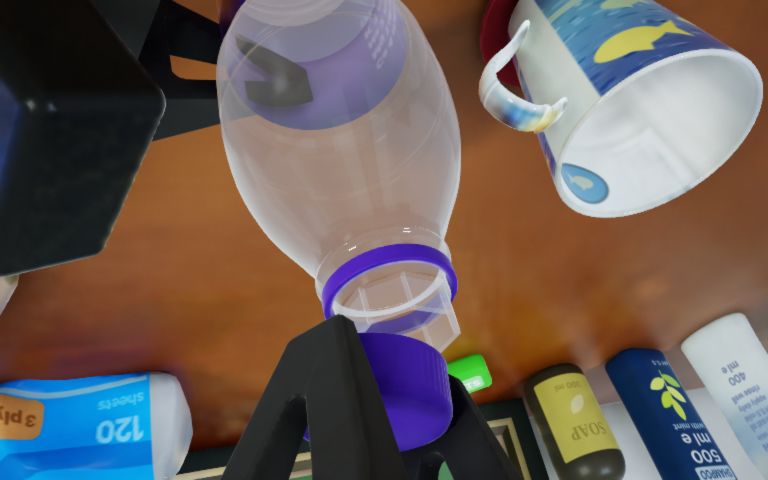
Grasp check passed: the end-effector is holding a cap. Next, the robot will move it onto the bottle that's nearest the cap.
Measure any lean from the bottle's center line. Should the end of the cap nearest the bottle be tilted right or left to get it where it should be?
left
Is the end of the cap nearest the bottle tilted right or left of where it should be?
right
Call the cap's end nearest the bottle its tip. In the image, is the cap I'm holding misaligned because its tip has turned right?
Yes
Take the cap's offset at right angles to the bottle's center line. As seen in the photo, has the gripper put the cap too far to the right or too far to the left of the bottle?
It has put it too far to the left.
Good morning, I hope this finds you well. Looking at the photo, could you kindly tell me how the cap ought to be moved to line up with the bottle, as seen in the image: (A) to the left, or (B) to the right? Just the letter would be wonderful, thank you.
B
